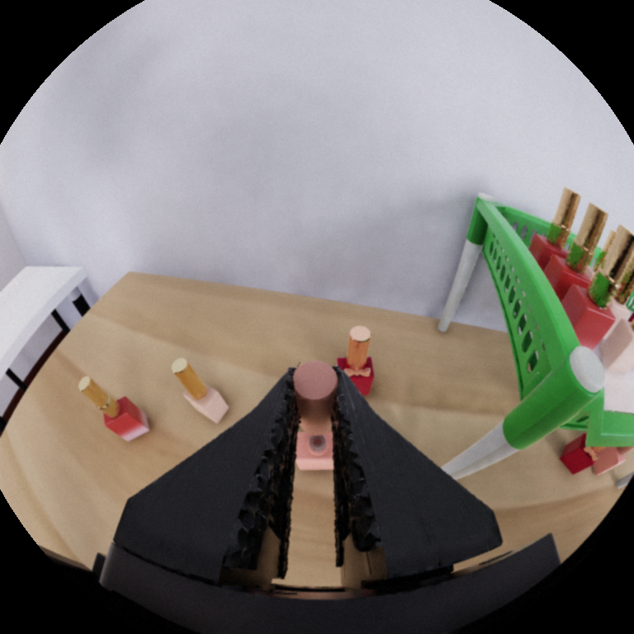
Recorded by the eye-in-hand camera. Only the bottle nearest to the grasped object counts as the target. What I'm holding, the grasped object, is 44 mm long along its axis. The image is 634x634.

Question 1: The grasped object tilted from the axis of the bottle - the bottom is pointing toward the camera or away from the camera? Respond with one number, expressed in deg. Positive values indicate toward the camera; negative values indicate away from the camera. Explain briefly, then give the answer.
Bottom at [316, 418]
30 mm back along its center line: [315, 395]
If it were straight, that would be at [314, 388]
The difference has a component of 7.1 px toward the camera
At about 2.28 px/mm, that's 7.1 / 2.28 = 3.1 mm
Its tail end leans asin(3.1 / 30) = 6° that way, so its bottom points away from the camera
So: -6

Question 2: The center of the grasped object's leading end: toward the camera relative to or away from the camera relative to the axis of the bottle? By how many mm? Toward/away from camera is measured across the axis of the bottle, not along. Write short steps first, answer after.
Bottom at [316, 418], bottle at [317, 440]
Gap along the axis ≈ 45.6 mm
Pushed straight on, it lands at [318, 445]
Its miss has a component of 4.5 px toward the camera
Scale that way ≈ 1.43 px/mm
Offset = 4.5 / 1.43 = 3.1 mm
So: toward, 3.1 mm

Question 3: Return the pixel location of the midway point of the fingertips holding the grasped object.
[316, 380]

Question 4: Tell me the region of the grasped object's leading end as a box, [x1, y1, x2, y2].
[299, 402, 334, 435]

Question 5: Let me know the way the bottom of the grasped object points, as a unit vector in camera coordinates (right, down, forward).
[0.01, 0.65, 0.76]

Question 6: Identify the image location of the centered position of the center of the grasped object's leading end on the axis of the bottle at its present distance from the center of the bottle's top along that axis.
[314, 412]
